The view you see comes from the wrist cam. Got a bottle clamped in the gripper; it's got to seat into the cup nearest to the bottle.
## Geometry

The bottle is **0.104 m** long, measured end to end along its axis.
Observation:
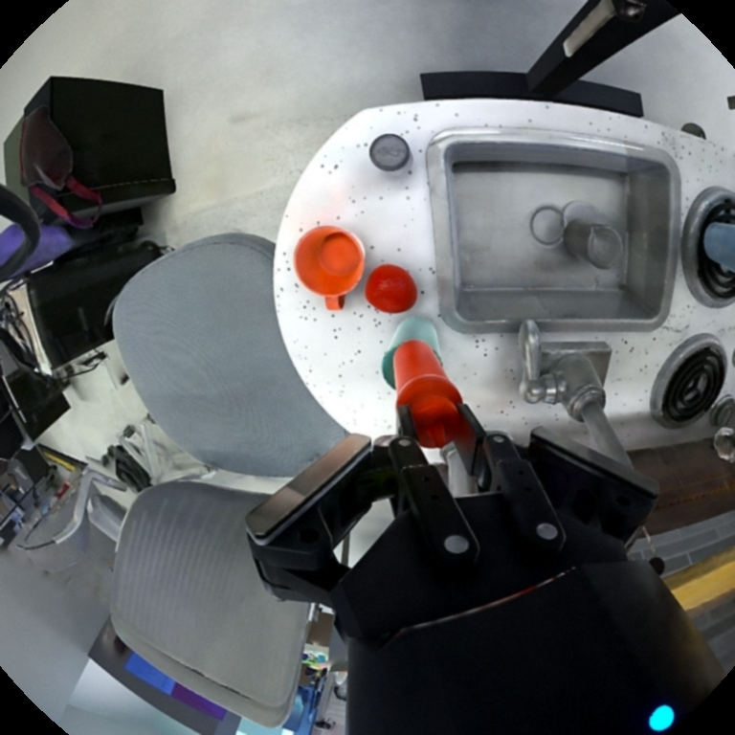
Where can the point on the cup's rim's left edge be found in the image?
x=382, y=366
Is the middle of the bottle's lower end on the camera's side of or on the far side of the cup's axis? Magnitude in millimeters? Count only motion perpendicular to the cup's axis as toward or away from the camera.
Camera's side, 11.7 mm
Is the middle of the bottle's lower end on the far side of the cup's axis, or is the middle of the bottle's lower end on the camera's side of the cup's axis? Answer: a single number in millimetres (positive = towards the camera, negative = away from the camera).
+11.7
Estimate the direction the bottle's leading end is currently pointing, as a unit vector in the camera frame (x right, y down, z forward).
[0.01, -0.41, 0.91]
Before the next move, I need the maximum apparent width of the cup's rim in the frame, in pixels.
59 px
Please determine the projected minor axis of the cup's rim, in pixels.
51 px
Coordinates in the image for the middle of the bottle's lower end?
x=413, y=359
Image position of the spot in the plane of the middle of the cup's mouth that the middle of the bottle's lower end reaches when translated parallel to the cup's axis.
x=414, y=356
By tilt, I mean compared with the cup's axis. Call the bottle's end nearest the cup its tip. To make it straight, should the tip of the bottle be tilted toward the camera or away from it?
The tip should be tilted 7° toward the camera.
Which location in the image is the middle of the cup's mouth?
x=411, y=370
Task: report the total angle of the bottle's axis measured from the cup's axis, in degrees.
12°
